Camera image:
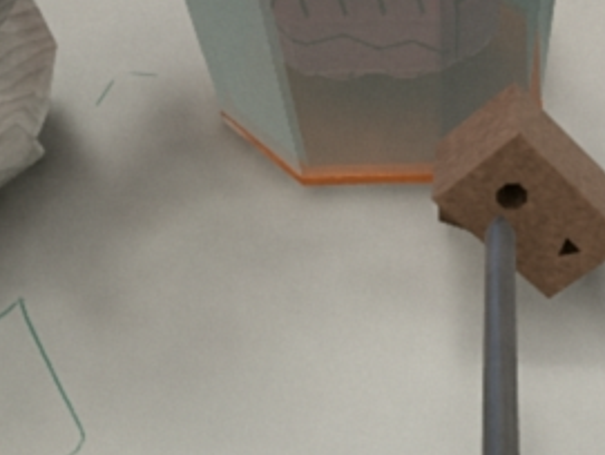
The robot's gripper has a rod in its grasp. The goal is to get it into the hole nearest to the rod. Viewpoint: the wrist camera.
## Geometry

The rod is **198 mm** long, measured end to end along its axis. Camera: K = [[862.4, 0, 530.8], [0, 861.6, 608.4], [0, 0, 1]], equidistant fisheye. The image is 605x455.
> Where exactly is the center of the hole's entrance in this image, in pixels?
(511, 196)
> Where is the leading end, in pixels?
(499, 218)
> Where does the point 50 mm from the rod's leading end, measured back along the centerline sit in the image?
(500, 375)
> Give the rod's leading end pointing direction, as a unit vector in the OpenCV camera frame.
[-0.03, -0.85, 0.52]
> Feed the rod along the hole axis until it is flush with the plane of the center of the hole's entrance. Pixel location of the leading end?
(499, 190)
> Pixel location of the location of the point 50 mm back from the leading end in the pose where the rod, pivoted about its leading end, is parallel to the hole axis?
(505, 376)
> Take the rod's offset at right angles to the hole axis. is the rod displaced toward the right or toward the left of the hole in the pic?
toward the left
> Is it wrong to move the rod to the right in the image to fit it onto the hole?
No
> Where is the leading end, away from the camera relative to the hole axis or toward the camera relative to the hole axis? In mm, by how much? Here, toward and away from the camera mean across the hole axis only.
toward, 1.8 mm
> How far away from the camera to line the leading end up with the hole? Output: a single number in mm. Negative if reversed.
1.8
